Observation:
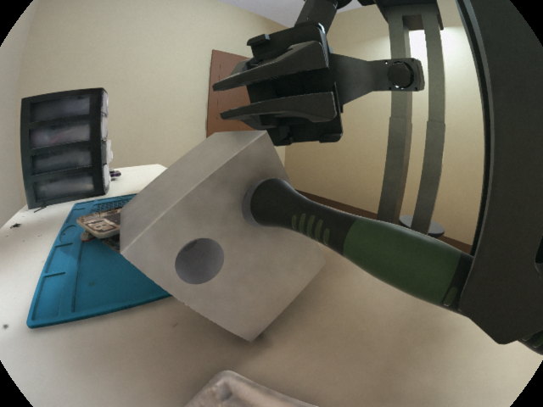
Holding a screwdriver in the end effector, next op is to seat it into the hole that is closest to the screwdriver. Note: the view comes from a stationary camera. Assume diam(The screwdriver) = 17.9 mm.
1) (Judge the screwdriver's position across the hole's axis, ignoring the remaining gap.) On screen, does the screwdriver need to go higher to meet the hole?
No

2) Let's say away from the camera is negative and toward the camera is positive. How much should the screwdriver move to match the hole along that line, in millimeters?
-2.4 mm
